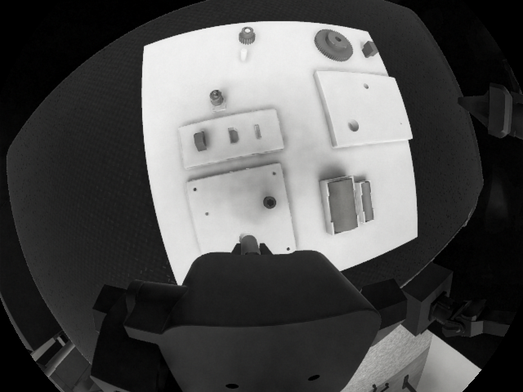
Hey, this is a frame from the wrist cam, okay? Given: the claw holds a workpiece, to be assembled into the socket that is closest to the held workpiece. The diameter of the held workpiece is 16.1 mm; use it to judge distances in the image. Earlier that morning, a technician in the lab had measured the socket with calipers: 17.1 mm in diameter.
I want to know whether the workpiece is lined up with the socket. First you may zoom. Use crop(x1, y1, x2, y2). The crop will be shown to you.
crop(190, 190, 290, 290)
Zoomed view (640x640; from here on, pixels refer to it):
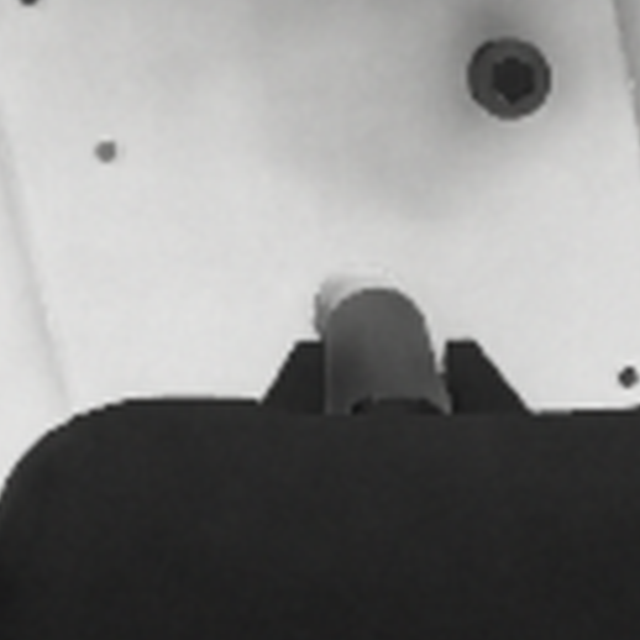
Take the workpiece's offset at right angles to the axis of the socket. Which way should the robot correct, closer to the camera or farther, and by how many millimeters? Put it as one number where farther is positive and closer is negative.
+3 mm
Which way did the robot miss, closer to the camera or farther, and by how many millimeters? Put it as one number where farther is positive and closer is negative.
-3 mm
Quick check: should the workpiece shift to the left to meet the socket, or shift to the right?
It should shift to the left.
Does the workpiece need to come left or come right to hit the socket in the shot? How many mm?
Left, 2 mm
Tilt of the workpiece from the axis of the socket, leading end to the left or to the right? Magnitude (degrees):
0 degrees
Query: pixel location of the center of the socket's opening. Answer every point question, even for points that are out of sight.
(361, 313)
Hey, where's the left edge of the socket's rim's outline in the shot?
(312, 318)
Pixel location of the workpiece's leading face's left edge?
(325, 341)
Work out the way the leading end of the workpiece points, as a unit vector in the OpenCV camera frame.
[-0.10, -0.06, 0.99]
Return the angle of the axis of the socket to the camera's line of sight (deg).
16 degrees
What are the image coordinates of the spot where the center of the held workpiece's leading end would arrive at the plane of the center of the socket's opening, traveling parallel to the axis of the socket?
(370, 295)
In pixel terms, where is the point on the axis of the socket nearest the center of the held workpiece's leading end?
(365, 355)
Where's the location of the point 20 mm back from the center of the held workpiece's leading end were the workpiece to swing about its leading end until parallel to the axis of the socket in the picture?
(382, 376)
